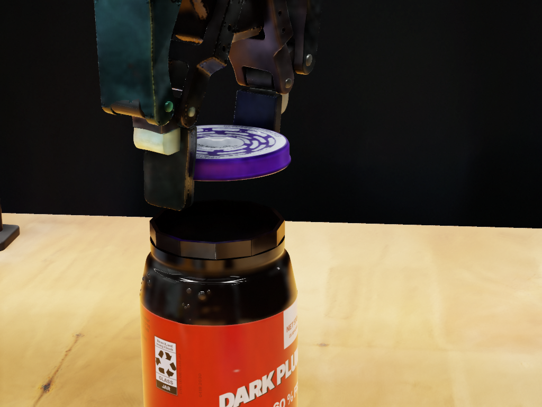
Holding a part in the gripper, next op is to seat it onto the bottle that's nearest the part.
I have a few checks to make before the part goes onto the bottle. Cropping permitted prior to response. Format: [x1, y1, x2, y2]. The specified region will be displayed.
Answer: [70, 20, 350, 300]
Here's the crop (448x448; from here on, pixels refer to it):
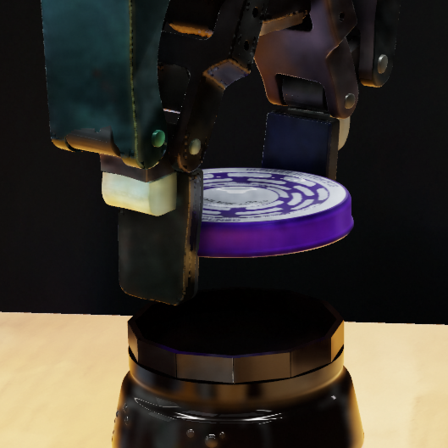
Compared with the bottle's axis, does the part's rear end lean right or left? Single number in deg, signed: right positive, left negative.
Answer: 0
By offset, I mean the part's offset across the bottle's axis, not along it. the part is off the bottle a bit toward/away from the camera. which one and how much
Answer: away, 20 mm
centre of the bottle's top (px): (236, 319)
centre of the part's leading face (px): (236, 225)
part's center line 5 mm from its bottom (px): (236, 208)
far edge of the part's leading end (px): (235, 196)
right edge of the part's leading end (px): (353, 223)
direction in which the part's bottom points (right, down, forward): [0.00, 0.95, 0.30]
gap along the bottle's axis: 22 mm
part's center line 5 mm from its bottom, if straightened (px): (236, 208)
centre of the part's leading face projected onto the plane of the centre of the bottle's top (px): (237, 297)
